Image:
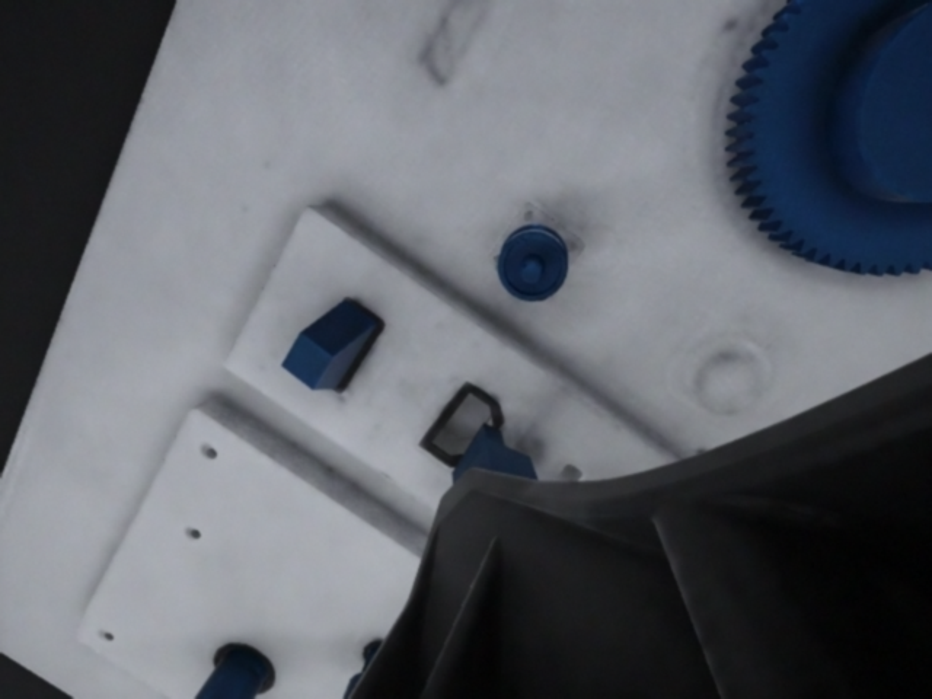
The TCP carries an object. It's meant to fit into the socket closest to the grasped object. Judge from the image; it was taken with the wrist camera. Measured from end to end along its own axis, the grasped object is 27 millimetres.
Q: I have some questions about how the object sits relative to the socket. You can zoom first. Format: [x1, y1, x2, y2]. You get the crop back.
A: [370, 390, 560, 580]
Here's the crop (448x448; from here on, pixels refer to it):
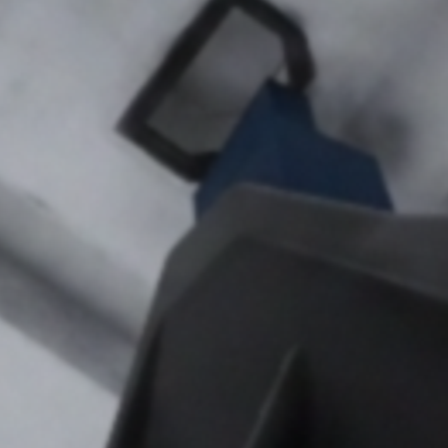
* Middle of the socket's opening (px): [223, 91]
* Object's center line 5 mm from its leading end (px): [265, 178]
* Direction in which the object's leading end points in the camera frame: [-0.07, -0.36, 0.93]
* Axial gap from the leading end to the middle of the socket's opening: 1.6 mm
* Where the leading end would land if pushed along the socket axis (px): [262, 144]
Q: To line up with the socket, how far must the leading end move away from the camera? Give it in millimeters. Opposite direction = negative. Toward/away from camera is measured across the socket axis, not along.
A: -4.7
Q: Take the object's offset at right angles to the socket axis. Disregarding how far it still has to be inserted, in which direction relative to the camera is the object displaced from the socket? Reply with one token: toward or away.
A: away
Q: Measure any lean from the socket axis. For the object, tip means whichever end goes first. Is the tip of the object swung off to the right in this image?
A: No.
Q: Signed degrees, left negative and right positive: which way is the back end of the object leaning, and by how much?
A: +13°
